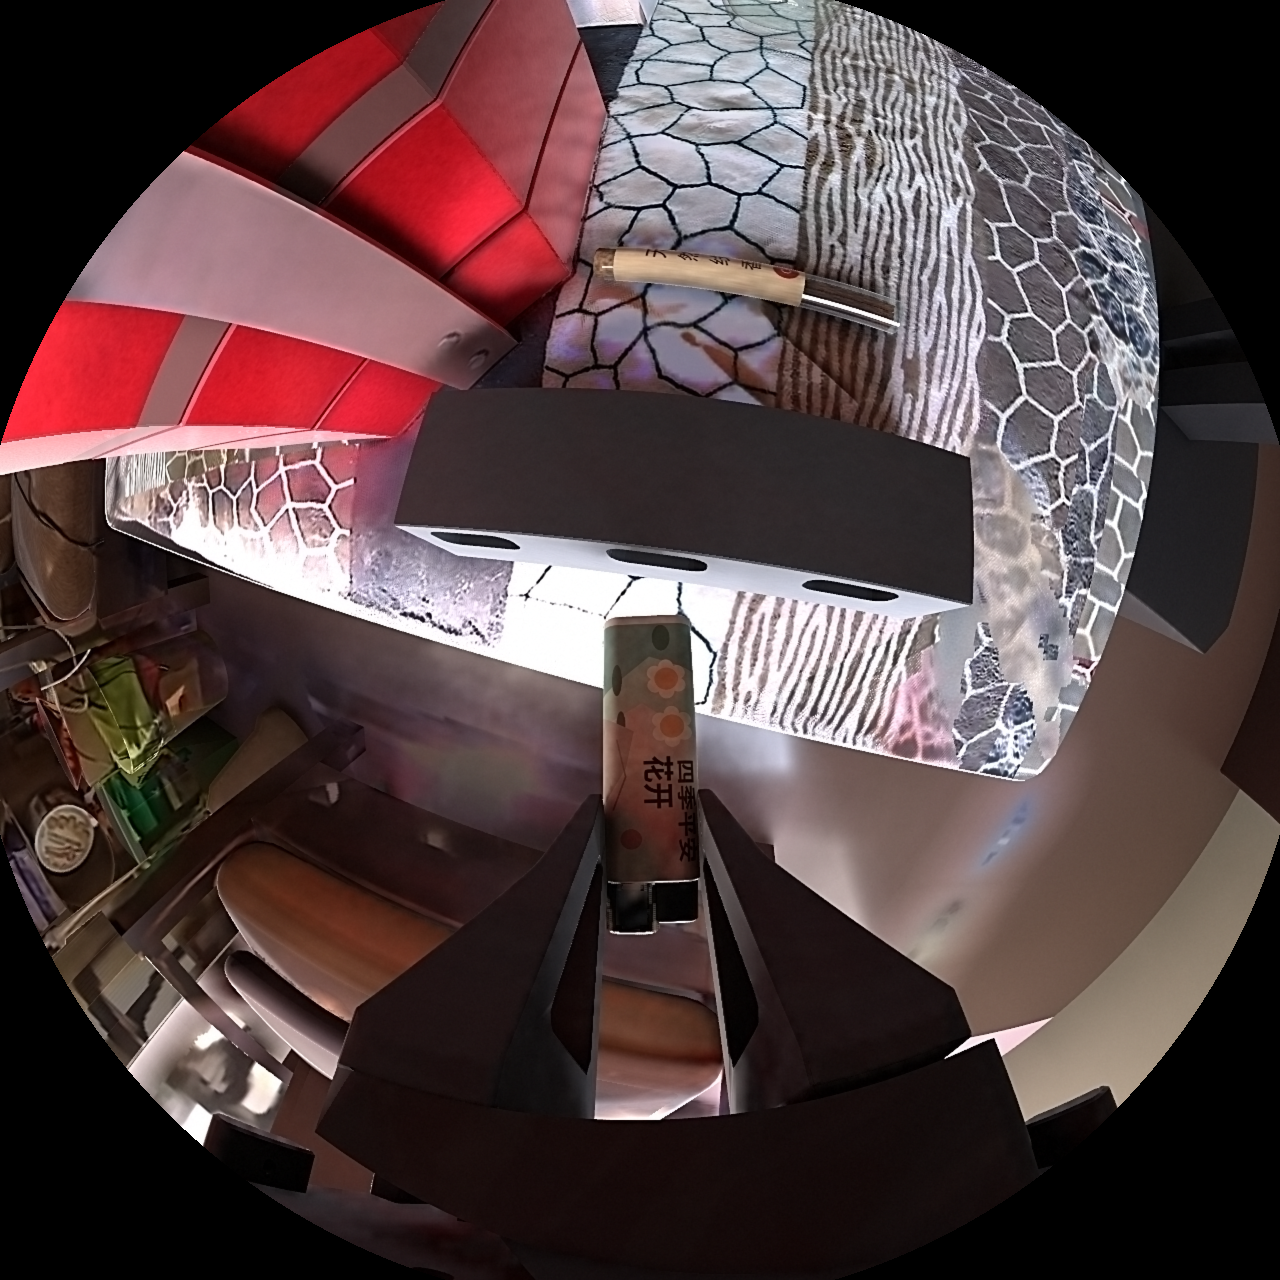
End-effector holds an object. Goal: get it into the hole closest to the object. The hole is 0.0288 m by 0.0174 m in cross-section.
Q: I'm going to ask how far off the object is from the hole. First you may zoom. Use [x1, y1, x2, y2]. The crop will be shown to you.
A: [430, 360, 920, 850]
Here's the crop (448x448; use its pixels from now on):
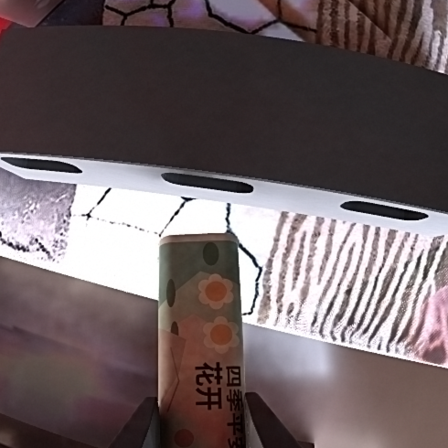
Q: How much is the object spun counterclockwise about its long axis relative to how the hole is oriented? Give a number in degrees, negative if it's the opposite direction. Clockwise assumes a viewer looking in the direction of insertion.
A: -1
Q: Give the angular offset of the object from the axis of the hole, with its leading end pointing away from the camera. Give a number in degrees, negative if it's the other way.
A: +20
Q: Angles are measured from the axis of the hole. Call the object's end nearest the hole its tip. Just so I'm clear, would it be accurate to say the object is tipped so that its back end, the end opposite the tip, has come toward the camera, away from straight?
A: Yes
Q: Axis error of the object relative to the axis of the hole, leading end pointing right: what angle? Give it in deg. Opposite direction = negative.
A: -9
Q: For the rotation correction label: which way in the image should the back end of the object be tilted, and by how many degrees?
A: Left, 9°
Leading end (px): (198, 240)
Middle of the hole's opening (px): (207, 183)
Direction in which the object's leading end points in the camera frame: [-0.02, -0.93, 0.36]
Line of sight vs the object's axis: 67°
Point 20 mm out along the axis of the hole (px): (197, 246)
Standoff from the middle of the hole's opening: 18 mm
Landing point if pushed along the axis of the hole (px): (207, 181)
